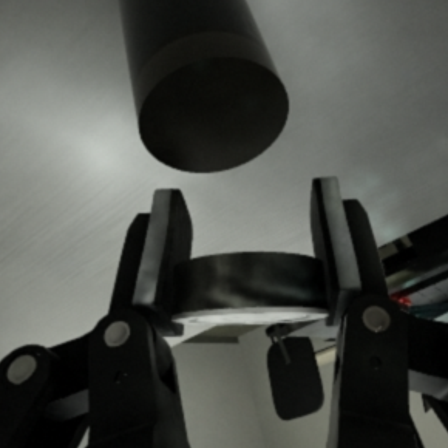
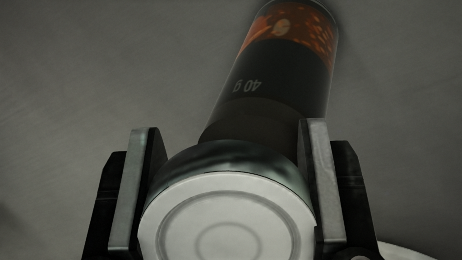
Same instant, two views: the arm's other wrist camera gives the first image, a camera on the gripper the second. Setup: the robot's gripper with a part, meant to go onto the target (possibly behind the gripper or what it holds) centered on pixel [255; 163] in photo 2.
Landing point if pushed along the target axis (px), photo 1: (220, 168)
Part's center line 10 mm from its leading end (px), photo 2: (228, 238)
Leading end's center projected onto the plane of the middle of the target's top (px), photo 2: (259, 120)
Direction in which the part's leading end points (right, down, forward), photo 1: [-0.04, -0.95, 0.30]
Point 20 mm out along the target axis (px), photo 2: (240, 210)
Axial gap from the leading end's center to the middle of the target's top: 35 mm
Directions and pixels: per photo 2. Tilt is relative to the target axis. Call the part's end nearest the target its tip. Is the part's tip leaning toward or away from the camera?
It's leaning away from the camera.
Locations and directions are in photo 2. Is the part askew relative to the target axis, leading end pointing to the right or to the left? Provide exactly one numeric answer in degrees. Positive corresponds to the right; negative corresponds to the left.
-11
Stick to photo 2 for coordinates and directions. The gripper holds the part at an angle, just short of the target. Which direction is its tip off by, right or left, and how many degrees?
Left, 11 degrees
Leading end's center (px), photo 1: (249, 270)
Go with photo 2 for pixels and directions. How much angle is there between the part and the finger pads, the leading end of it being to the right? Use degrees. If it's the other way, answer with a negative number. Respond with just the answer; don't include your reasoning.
-1
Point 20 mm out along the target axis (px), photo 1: (235, 184)
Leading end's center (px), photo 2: (229, 209)
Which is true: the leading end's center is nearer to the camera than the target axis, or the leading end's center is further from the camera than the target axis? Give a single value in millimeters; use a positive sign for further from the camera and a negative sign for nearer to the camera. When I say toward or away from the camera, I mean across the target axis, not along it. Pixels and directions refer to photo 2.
-18
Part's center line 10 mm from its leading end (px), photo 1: (250, 308)
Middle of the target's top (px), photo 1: (217, 124)
